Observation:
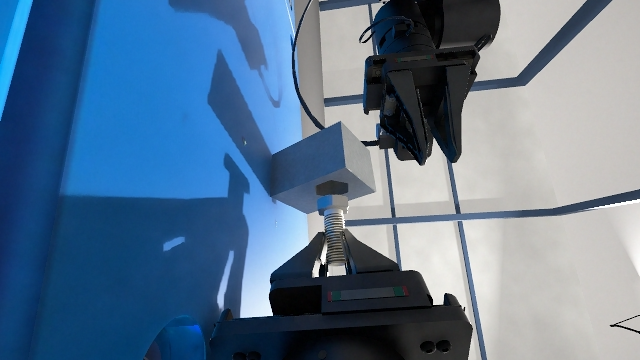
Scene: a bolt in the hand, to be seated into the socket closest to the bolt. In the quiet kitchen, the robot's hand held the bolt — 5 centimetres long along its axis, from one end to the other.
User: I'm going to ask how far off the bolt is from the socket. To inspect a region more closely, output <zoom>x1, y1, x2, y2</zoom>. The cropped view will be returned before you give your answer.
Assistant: <zoom>270, 140, 430, 300</zoom>
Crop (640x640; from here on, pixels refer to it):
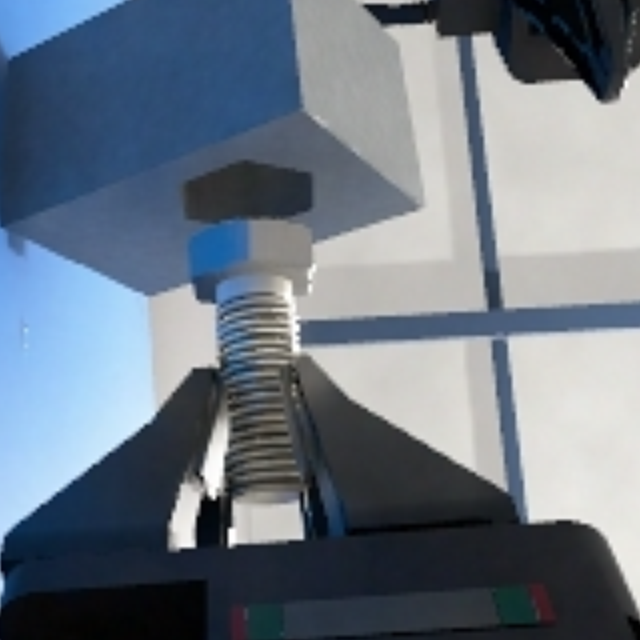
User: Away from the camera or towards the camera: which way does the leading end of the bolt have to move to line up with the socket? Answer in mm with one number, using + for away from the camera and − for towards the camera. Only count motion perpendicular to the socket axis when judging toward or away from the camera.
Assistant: 2.6
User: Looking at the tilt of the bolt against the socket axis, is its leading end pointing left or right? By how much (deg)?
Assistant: 0°
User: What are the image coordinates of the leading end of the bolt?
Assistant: [250, 240]
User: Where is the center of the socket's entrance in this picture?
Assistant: [247, 197]
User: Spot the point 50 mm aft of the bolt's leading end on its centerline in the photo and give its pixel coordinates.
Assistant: [268, 498]
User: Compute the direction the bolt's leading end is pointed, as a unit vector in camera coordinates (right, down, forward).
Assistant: [-0.04, -0.88, 0.47]
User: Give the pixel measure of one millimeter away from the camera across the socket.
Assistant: 2.2
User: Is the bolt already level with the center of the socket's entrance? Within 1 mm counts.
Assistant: no
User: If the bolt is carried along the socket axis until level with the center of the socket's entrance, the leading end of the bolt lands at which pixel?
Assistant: [246, 191]
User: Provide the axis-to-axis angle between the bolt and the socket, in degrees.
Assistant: 2°
